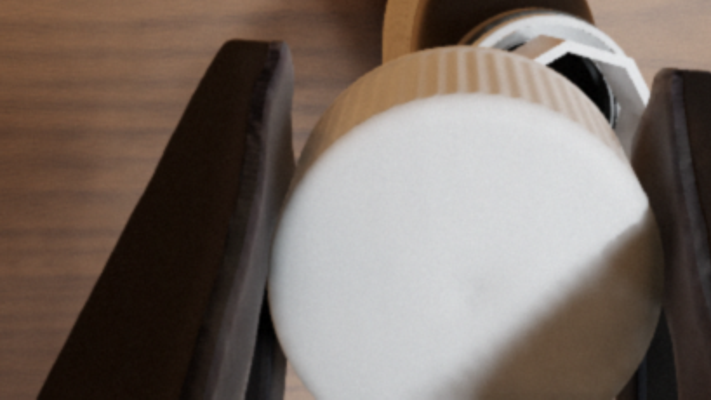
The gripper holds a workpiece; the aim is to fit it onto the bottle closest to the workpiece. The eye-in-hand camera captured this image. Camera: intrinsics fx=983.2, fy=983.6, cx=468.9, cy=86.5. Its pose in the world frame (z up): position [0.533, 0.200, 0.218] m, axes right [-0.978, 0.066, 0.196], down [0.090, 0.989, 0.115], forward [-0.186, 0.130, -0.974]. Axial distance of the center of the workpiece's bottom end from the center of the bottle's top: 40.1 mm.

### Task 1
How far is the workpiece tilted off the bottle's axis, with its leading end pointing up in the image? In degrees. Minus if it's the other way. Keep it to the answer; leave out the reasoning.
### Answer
7

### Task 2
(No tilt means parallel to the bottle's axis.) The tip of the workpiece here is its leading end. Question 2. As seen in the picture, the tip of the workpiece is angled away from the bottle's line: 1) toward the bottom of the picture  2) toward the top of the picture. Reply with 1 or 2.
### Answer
2

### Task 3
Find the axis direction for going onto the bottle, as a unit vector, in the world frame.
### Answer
[0.00, 0.00, -1.00]

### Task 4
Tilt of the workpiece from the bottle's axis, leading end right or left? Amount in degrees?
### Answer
10° right

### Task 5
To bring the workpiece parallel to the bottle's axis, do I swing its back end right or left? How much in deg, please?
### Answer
10° right

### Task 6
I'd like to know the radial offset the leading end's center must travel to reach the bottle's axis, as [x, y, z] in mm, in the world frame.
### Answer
[-22.9, 1.8, 0.0]

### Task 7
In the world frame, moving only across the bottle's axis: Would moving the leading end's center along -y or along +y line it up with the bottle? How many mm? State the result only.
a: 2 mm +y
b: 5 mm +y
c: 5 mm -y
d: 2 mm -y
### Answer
a
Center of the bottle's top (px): [576, 132]
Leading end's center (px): [462, 211]
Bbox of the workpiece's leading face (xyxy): [292, 45, 631, 365]
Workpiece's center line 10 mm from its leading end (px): [465, 258]
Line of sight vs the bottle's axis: 20°
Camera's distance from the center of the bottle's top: 13.0 cm
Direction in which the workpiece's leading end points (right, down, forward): [-0.03, -0.23, 0.97]
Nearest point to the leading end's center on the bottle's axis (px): [708, 202]
